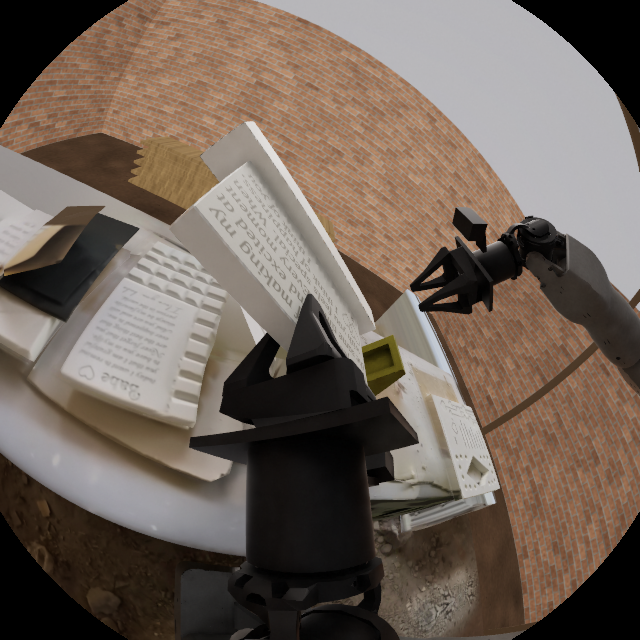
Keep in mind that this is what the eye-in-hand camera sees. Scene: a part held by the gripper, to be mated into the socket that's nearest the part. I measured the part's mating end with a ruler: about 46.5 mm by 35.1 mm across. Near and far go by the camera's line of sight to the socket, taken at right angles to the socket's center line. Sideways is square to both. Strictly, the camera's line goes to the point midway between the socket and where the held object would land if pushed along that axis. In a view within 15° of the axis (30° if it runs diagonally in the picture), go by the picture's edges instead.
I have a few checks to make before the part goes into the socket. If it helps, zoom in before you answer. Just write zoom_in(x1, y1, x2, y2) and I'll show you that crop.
zoom_in(270, 210, 460, 400)
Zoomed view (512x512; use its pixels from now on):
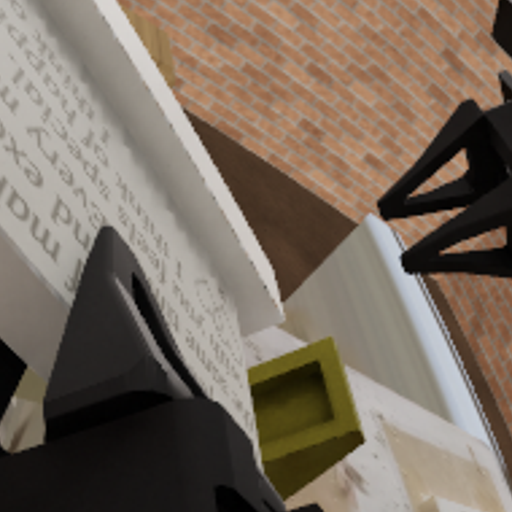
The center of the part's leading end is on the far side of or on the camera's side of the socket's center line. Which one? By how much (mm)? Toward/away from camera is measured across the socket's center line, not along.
far side, 2.3 mm
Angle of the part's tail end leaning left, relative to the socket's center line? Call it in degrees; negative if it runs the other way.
-2
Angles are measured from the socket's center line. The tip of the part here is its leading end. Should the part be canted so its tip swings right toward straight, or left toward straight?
Right
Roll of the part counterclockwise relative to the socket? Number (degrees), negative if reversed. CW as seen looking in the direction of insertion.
0
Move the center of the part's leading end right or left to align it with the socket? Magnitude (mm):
left, 7.5 mm
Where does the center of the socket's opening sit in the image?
[283, 404]
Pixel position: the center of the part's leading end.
[234, 312]
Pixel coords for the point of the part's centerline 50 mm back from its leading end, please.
[189, 242]
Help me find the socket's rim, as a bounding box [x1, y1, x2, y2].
[236, 359, 335, 450]
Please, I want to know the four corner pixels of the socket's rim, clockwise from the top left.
[236, 390], [318, 359], [335, 419], [247, 450]
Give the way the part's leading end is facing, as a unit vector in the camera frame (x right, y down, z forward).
[0.48, 0.62, 0.62]
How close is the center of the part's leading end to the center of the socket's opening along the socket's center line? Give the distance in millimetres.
Hard to tell at this size: probably 68 to 109 mm. A closer look would help.
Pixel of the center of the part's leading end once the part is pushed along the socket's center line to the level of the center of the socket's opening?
[292, 393]
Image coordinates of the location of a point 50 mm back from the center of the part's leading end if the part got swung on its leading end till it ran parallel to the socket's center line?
[188, 249]
